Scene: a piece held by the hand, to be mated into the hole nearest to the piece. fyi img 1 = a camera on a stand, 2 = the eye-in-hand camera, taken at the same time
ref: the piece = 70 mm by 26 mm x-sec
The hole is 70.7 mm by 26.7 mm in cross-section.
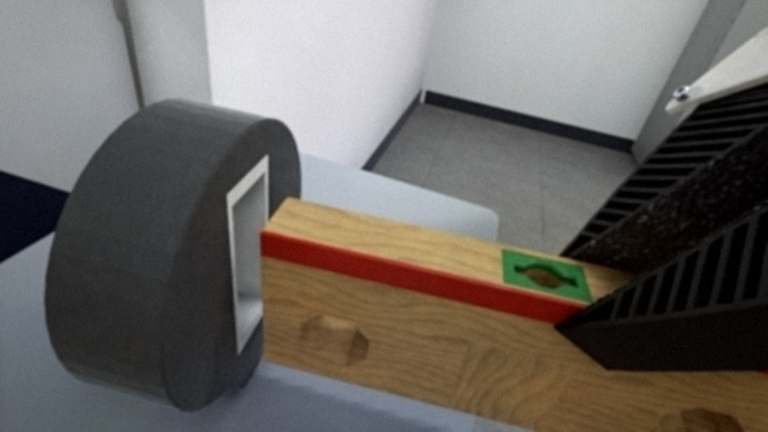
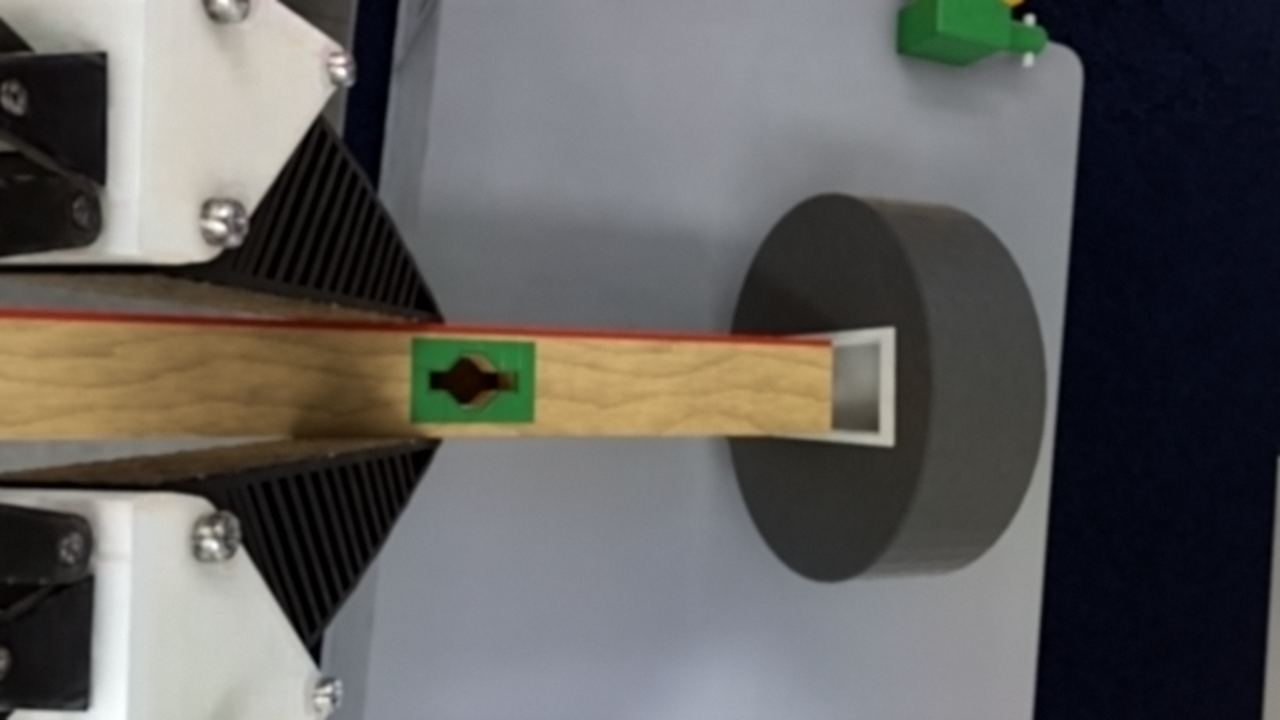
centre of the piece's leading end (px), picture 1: [275, 283]
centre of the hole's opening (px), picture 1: [252, 261]
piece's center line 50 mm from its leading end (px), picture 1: [392, 311]
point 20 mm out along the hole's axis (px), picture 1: [298, 273]
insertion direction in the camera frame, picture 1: [-0.97, -0.23, 0.08]
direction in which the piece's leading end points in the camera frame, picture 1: [-0.97, -0.21, 0.09]
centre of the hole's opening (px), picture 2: [810, 386]
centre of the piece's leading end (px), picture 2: [767, 385]
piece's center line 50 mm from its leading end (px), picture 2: [615, 383]
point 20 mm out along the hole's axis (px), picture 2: [752, 385]
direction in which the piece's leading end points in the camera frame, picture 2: [0.92, 0.02, 0.40]
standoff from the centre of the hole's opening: 10.0 mm
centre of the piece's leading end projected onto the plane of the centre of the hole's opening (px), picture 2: [795, 386]
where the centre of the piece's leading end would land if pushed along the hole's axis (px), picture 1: [252, 277]

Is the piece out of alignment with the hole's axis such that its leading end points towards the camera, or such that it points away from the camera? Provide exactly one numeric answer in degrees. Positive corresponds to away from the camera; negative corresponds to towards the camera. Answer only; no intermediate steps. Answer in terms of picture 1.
1

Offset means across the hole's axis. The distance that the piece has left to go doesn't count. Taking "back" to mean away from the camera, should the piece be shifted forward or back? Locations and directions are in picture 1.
forward

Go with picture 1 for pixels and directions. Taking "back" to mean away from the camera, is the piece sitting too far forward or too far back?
too far back

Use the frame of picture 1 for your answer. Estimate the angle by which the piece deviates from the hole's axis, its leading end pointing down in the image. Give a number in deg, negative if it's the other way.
1

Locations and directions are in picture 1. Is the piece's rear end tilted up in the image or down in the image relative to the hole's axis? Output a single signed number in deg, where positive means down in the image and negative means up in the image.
-1

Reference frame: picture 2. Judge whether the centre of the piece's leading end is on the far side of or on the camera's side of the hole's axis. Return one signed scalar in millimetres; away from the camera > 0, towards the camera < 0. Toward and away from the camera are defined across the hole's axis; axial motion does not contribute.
8.8

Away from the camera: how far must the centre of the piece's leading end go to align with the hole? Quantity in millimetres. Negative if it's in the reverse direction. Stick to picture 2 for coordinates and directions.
-8.8
